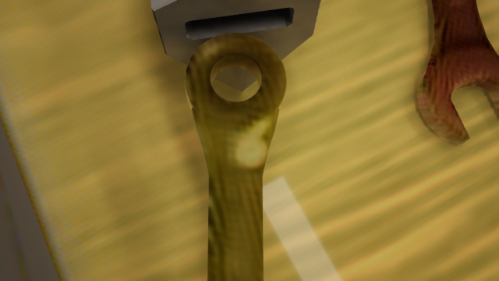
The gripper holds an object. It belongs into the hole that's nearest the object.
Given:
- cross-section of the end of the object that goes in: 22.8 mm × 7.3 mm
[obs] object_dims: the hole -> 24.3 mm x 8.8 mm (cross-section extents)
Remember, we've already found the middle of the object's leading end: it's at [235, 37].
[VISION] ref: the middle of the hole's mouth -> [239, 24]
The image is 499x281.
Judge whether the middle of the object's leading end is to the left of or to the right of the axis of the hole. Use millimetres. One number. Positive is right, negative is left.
-1.5

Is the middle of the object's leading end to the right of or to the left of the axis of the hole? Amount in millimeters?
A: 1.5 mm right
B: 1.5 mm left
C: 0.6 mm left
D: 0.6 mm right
B

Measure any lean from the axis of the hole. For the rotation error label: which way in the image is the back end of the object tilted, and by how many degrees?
Left, 8°

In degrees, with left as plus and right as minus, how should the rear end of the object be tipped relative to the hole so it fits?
-8°

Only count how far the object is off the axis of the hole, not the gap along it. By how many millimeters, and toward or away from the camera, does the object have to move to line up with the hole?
5.5 mm toward the camera.

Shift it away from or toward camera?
Toward

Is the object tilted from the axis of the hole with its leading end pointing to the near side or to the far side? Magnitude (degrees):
0°

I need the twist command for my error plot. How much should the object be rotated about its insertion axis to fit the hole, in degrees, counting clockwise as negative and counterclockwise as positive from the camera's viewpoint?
3°

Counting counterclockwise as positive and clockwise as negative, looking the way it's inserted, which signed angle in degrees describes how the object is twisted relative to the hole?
-3°
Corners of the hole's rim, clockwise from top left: [183, 21], [294, 6], [291, 26], [187, 40]
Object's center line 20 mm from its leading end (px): [235, 119]
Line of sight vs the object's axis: 63°
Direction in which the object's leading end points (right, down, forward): [-0.01, -0.96, 0.29]
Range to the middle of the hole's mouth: 13.2 cm
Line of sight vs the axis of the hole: 61°
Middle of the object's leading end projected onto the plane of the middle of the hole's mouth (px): [235, 36]
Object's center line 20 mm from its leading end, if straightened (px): [248, 117]
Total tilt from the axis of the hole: 8°
